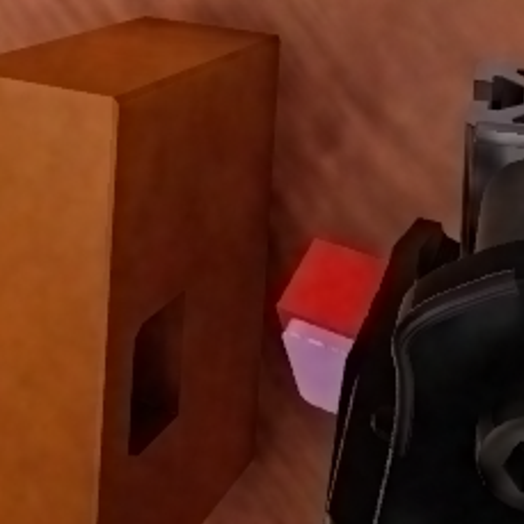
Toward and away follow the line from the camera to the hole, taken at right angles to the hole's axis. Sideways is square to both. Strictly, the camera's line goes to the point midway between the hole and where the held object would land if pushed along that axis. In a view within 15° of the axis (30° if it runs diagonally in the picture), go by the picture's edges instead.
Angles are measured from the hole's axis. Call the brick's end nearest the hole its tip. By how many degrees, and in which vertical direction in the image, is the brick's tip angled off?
5° up

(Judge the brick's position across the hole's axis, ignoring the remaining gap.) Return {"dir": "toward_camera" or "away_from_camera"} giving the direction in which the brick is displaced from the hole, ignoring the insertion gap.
{"dir": "toward_camera"}

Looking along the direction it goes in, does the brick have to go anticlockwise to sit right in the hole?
No

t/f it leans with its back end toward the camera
true

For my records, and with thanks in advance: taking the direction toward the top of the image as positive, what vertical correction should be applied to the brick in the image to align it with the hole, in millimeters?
-10.1 mm

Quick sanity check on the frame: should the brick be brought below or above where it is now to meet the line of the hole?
Below
